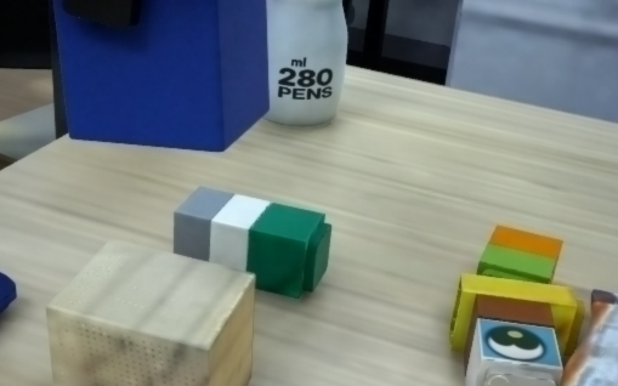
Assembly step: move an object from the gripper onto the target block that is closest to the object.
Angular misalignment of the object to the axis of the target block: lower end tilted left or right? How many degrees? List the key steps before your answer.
Lower end at [174, 126]
30 mm back along its center line: [168, 34]
If it were straight, that would be at [176, 37]
The difference has a component of 7.7 px left
At about 3.23 px/mm, that's 7.7 / 3.23 = 2.4 mm
Its top leans asin(2.4 / 30) = 5° that way, so its lower end points right
Final answer: 5 degrees right

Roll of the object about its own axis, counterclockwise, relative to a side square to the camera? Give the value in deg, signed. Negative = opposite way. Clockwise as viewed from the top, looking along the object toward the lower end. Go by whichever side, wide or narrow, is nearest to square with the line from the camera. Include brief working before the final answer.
Across its lower end, its midline runs from [100, 120] to [252, 133]
Square to the camera, that would run from [90, 130] to [256, 122]
So it's rolled about 26° clockwise
Final answer: -26

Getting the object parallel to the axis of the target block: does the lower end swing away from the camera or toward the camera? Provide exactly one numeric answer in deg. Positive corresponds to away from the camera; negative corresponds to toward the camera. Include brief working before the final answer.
If it were straight, the object would be seen about 68° from end-on
It's seen about 74° from end-on
Its top leans 74 - 68 = 6° away from the camera, so its lower end points toward the camera
Final answer: 6

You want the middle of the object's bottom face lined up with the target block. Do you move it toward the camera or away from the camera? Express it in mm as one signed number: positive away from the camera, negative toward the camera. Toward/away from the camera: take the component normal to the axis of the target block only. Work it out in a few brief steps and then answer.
Lower end at [174, 126], target block at [156, 288]
Gap along the axis ≈ 65.4 mm
Pushed straight on, it lands at [171, 293]
Its miss has a component of 5.5 px toward the camera
Scale that way ≈ 1.48 px/mm
Offset = 5.5 / 1.48 = 3.7 mm
Final answer: 3.7
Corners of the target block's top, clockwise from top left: [37, 304], [112, 236], [264, 273], [208, 349]
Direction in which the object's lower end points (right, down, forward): [0.00, 0.92, 0.40]
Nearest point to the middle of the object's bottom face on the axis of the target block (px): [157, 121]
